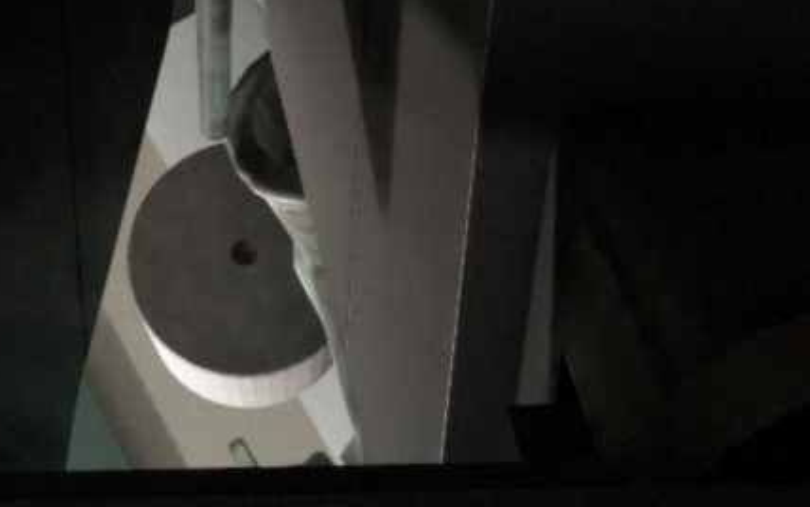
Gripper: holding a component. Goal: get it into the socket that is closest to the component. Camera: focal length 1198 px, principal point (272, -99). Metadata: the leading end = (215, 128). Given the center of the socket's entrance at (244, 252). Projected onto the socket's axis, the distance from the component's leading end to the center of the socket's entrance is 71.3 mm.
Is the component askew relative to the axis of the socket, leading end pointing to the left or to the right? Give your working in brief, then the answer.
Leading end at (215, 128)
30 mm back along its center line: (214, 42)
If it were straight, that would be at (201, 43)
The difference has a component of 12.8 px to the right
At about 8.05 px/mm, that's 12.8 / 8.05 = 1.6 mm
Its tail end leans asin(1.6 / 30) = 3° that way, so its leading end points to the left
Answer: left
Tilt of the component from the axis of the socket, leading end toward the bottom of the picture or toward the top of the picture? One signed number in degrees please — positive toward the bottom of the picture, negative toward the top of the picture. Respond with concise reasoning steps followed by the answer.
Leading end at (215, 128)
30 mm back along its center line: (214, 42)
If it were straight, that would be at (201, 43)
The difference has a component of 1.1 px toward the top of the picture
At about 7.41 px/mm, that's 1.1 / 7.41 = 0.1 mm
Its tail end leans asin(0.1 / 30) = 0° that way
Answer: 0
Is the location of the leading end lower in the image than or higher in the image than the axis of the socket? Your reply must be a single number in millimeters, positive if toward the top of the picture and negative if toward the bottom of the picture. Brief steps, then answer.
Leading end at (215, 128), socket at (244, 252)
Gap along the axis ≈ 71.3 mm
Pushed straight in, it lands at (235, 254)
Its miss has a component of 1.5 px toward the bottom of the picture
Scale that way ≈ 5.13 px/mm
Offset = 1.5 / 5.13 = 0.3 mm
Answer: -0.3
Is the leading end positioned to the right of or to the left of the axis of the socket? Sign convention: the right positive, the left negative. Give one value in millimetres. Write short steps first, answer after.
Leading end at (215, 128), socket at (244, 252)
Gap along the axis ≈ 71.3 mm
Pushed straight in, it lands at (235, 254)
Its miss has a component of 8.7 px to the left
Scale that way ≈ 5.08 px/mm
Offset = 8.7 / 5.08 = 1.7 mm
Answer: -1.7
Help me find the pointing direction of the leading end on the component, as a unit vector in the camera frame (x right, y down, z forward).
[-0.04, 0.52, 0.86]
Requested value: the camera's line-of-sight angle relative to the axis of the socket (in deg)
15°
